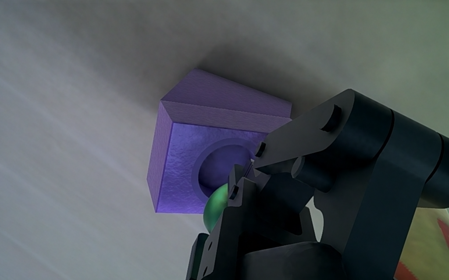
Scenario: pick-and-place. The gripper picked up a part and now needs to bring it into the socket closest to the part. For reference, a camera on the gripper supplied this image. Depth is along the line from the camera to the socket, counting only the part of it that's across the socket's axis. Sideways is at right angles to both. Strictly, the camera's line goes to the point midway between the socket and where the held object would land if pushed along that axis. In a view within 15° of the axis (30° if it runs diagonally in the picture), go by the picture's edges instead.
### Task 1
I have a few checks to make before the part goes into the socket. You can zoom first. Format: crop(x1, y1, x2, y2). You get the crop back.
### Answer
crop(150, 130, 290, 270)
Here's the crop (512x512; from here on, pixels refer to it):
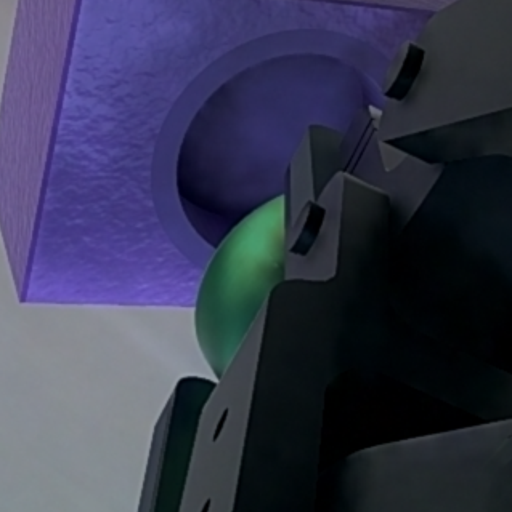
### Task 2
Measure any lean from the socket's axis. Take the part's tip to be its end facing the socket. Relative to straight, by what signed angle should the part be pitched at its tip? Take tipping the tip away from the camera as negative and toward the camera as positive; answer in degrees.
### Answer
-4°
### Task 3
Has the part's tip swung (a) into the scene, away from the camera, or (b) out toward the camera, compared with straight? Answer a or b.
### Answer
b
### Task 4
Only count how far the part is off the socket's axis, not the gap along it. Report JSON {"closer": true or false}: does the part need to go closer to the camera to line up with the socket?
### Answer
{"closer": true}
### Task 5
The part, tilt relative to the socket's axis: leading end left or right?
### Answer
Left
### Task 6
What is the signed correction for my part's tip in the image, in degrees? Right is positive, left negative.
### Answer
4°
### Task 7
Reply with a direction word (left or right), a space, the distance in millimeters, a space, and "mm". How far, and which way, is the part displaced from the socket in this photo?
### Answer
left 7.9 mm
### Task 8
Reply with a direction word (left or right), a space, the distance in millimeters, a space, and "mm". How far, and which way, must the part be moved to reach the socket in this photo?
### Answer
right 7.9 mm
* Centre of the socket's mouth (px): (289, 161)
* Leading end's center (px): (305, 288)
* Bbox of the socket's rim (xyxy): [177, 53, 397, 263]
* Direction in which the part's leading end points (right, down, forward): [-0.39, -0.37, 0.84]
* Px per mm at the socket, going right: 6.8
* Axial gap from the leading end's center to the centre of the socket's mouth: 25.5 mm
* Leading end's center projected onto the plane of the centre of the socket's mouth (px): (248, 196)
